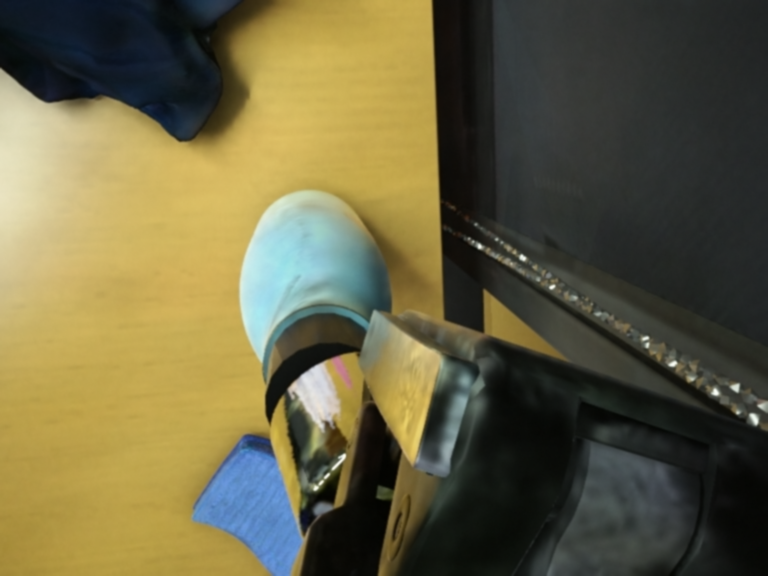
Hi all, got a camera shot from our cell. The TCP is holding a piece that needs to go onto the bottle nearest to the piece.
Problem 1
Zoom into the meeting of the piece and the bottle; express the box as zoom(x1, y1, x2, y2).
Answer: zoom(220, 300, 470, 550)
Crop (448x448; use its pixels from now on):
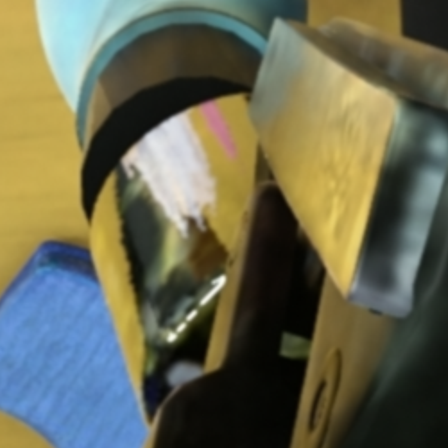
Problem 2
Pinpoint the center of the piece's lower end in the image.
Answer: (230, 210)
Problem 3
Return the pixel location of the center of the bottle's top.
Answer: (195, 184)
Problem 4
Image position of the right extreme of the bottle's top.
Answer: (308, 165)
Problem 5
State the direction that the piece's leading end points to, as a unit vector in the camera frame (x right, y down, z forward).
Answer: [-0.35, -0.47, 0.81]
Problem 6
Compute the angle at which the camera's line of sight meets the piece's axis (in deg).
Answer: 43.6°
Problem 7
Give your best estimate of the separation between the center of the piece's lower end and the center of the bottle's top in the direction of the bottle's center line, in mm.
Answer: 12.4 mm
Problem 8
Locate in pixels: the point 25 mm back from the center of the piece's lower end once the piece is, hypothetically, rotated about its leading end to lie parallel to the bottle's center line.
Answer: (246, 299)
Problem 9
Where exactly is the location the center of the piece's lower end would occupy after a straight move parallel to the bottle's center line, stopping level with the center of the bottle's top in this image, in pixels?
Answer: (223, 175)
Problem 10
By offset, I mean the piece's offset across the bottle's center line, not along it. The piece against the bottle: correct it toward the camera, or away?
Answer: away
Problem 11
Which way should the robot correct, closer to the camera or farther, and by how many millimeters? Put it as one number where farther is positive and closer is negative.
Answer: +0.7 mm
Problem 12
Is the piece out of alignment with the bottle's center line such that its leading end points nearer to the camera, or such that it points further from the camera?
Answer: nearer
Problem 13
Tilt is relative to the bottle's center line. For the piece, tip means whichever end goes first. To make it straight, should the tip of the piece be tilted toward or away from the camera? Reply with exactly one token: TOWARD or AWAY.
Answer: AWAY
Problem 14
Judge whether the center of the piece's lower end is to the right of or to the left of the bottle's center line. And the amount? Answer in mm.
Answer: right, 4.3 mm
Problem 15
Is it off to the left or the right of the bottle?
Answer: right
